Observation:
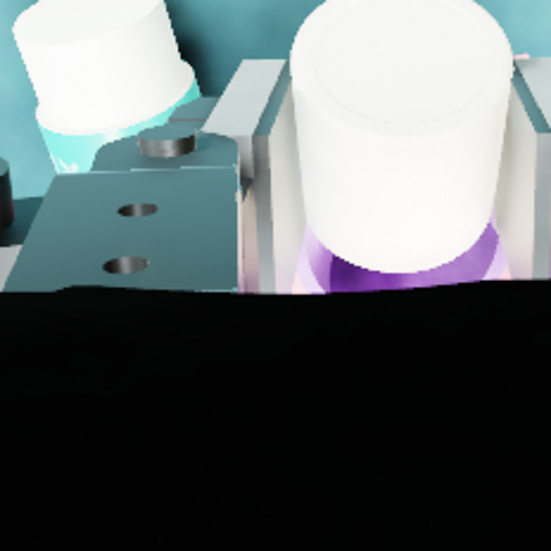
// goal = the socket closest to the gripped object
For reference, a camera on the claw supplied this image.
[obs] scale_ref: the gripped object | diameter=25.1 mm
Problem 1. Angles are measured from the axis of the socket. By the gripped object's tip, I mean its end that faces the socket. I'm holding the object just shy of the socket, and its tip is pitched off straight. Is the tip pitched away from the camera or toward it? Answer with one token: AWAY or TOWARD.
TOWARD
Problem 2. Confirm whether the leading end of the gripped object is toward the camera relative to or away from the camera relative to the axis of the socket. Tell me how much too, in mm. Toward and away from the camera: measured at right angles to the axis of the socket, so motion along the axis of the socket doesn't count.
Away, 3.6 mm
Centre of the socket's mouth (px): (401, 231)
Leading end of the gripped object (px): (397, 191)
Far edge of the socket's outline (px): (371, 150)
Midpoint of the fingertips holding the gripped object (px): (402, 153)
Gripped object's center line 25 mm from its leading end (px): (402, 60)
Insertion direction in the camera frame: [0.11, 0.42, 0.90]
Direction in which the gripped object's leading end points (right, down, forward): [-0.06, 0.60, 0.80]
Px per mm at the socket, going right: 7.6
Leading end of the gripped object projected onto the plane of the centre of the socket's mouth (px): (402, 204)
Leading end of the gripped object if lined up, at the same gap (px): (396, 218)
